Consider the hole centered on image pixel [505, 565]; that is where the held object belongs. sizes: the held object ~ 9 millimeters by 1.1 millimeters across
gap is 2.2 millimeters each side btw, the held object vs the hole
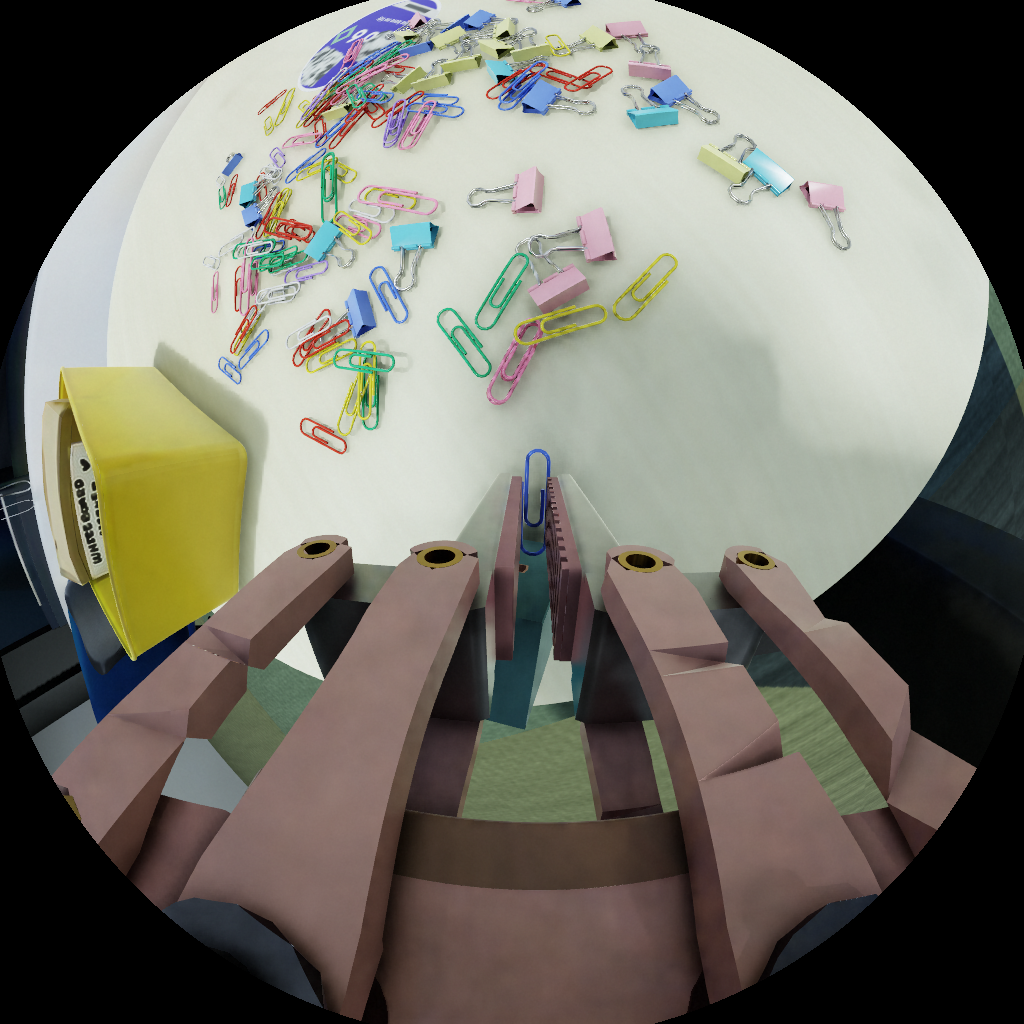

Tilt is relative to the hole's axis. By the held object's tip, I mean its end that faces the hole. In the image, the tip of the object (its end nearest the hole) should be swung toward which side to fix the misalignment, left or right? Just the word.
left
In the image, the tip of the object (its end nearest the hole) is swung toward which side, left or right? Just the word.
right
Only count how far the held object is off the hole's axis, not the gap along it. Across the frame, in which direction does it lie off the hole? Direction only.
right
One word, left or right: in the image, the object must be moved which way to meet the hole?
left
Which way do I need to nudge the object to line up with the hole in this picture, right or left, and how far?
Left, 8.2 mm
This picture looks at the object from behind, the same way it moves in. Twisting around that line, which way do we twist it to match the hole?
Clockwise.
